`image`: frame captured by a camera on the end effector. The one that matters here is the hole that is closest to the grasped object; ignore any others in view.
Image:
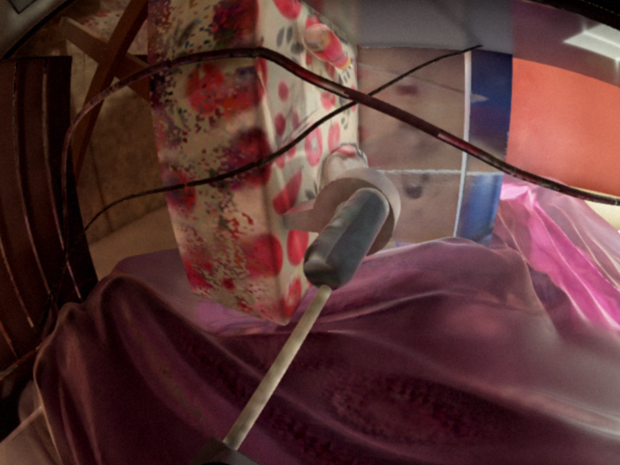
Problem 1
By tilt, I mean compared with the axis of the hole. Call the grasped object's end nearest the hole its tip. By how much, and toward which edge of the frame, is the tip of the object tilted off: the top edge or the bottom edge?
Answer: 11° toward the top edge
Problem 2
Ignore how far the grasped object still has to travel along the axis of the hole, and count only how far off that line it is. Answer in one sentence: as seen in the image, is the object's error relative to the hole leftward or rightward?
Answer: Its error is rightward.
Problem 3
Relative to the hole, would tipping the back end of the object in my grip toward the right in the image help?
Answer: Yes
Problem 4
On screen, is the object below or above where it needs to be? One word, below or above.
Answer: above
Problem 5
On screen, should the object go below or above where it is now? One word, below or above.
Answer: below
